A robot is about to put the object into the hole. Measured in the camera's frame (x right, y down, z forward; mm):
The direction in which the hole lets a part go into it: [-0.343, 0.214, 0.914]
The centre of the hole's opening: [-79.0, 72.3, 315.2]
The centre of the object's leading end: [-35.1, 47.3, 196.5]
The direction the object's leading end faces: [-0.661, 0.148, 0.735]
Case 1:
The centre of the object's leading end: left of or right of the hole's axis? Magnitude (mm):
0.4 mm left
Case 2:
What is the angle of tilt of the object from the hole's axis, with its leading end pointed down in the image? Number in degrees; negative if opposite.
-1
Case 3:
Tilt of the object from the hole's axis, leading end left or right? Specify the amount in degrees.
21 degrees left
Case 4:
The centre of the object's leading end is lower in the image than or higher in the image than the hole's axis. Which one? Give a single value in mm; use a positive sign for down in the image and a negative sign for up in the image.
2.7
